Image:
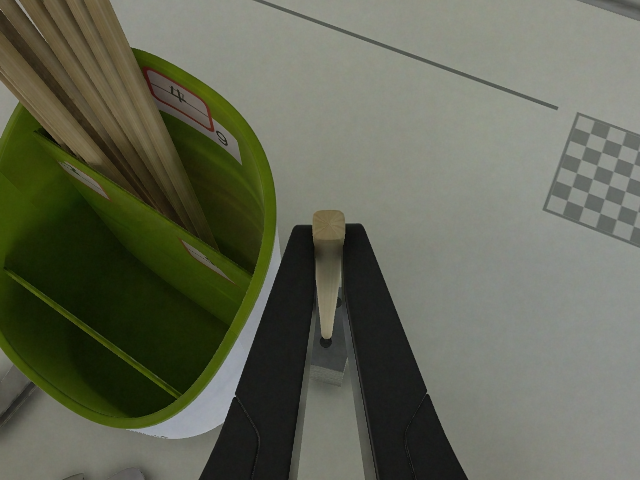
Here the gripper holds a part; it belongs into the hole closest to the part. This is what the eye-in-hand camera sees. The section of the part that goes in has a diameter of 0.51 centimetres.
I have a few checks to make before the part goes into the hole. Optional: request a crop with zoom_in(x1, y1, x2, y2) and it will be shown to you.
zoom_in(290, 290, 390, 390)
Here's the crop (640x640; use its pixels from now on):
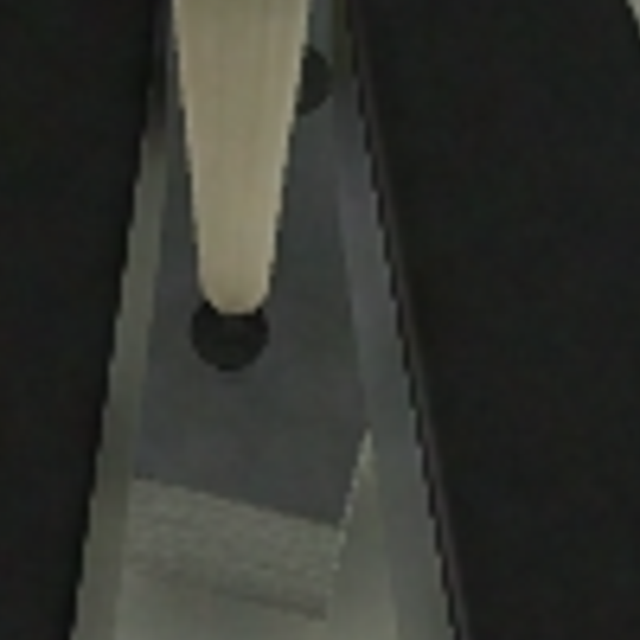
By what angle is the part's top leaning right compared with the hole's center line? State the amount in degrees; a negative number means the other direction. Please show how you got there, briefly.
Bottom at [235, 280]
50 mm back along its center line: [236, 203]
If it were straight, that would be at [244, 102]
The difference has a component of 8.7 px left
At about 15.94 px/mm, that's 8.7 / 15.94 = 0.5 mm
Its top leans asin(0.5 / 50) = 1° that way, so its bottom points right
=> -1
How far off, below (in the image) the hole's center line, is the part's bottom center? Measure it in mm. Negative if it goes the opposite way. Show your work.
Bottom at [235, 280], hole at [228, 330]
Gap along the axis ≈ 4.6 mm
Pushed straight in, it lands at [234, 294]
Its miss has a component of 36.5 px up in the image
Scale that way ≈ 13.16 px/mm
Offset = 36.5 / 13.16 = 2.8 mm
=> -2.8
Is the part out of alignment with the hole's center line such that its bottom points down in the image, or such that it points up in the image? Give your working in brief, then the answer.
Bottom at [235, 280]
50 mm back along its center line: [236, 203]
If it were straight, that would be at [244, 102]
The difference has a component of 99.8 px down in the image
At about 15.53 px/mm, that's 99.8 / 15.53 = 6.4 mm
Its top leans asin(6.4 / 50) = 7° that way, so its bottom points up in the image
=> Up
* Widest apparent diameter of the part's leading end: 68 px
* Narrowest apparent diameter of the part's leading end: 67 px
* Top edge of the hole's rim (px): [228, 291]
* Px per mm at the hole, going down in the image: 13.2
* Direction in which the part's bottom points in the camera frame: [0.01, 0.24, 0.97]
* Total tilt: 7 degrees
